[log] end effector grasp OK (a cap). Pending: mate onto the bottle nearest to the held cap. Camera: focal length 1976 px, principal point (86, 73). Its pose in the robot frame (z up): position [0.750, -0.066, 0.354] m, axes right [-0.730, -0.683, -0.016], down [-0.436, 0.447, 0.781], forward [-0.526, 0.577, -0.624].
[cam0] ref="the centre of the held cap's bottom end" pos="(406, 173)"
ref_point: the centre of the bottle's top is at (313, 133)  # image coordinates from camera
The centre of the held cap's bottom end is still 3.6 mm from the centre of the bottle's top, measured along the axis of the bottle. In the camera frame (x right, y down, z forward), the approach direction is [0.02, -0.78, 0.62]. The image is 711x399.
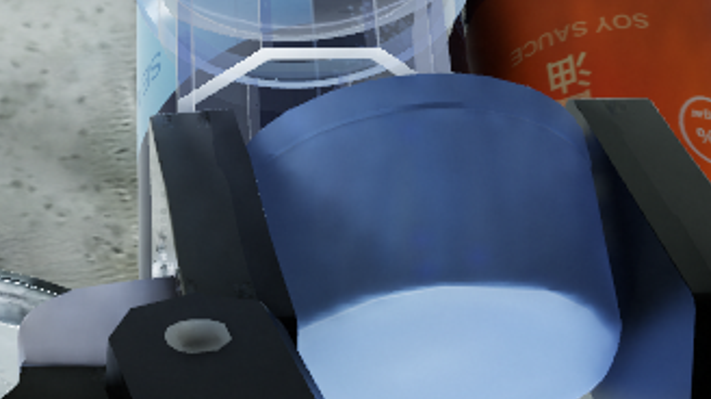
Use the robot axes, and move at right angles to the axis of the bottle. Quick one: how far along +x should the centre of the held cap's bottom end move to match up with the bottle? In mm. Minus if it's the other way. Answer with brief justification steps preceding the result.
Move right ≈ -7.6 mm, along [-0.61, -0.79, 0.00]
Move farther from the camera ≈ -1.9 mm, along [-0.79, 0.61, 0.00]
x: -7.6 × -0.61 + -1.9 × -0.79 = 6.1 mm
=> +6.1
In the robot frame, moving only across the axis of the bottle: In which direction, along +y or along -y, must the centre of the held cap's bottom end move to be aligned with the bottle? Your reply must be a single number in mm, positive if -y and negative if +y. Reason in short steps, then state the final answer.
Move right ≈ -7.6 mm, along [-0.61, -0.79, 0.00]
Move farther from the camera ≈ -1.9 mm, along [-0.79, 0.61, 0.00]
y: -7.6 × -0.79 + -1.9 × 0.61 = 4.8 mm
=> -4.8
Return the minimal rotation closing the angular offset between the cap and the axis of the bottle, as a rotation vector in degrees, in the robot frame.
[1, 5, 0]
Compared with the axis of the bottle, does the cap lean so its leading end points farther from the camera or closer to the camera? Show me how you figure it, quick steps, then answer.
If it were straight, the cap would be seen about 55° from end-on
It's seen about 59° from end-on
Its tail end leans 59 - 55 = 4° farther from the camera, so its leading end points closer to the camera
=> Closer
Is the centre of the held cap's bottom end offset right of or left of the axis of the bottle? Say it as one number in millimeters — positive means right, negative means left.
+7.6
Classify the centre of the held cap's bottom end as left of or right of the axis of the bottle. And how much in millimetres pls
7.6 mm right
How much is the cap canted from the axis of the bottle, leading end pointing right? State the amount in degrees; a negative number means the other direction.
-2
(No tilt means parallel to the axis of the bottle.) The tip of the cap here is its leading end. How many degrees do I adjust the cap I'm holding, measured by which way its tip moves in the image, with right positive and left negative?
2°
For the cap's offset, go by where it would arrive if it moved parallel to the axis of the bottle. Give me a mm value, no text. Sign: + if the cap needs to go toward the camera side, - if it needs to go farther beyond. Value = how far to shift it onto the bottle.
1.9
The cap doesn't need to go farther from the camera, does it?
No, it doesn't.
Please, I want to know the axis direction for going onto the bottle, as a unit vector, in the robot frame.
[0.00, 0.00, -1.00]
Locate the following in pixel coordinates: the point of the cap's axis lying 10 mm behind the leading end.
(422, 277)
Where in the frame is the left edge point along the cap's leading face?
(229, 193)
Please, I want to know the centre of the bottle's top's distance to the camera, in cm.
17.0 cm
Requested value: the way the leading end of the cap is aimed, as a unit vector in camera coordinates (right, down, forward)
[-0.03, -0.82, 0.58]
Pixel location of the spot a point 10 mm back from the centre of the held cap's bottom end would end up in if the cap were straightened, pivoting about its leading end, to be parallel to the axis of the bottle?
(416, 273)
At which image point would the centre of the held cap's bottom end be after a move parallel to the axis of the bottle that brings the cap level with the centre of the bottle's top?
(402, 139)
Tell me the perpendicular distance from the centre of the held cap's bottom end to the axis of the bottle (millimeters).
7.8
